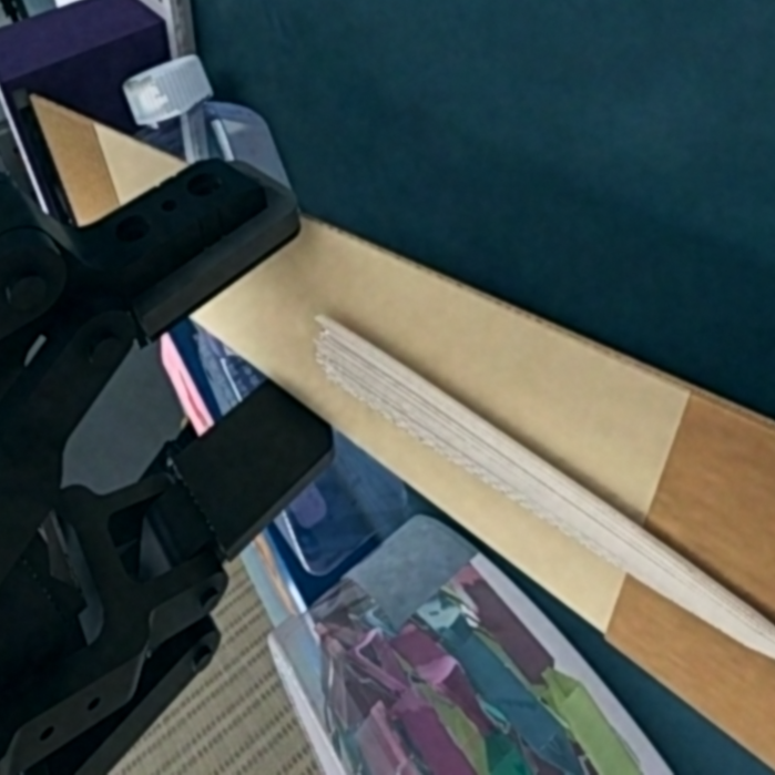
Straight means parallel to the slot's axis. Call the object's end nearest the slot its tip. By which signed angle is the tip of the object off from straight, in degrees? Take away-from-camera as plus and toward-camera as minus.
+8°

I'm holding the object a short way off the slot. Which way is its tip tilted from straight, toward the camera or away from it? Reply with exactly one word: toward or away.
away

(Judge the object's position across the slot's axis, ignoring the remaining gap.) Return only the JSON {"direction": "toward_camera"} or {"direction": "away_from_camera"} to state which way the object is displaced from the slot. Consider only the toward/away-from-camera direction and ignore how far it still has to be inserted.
{"direction": "toward_camera"}

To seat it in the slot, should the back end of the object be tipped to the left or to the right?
left

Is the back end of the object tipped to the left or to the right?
right

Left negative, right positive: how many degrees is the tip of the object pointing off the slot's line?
-17°

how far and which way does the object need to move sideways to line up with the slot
5 mm left

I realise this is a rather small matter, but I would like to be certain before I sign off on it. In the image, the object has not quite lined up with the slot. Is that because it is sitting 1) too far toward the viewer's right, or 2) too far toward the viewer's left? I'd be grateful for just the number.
1
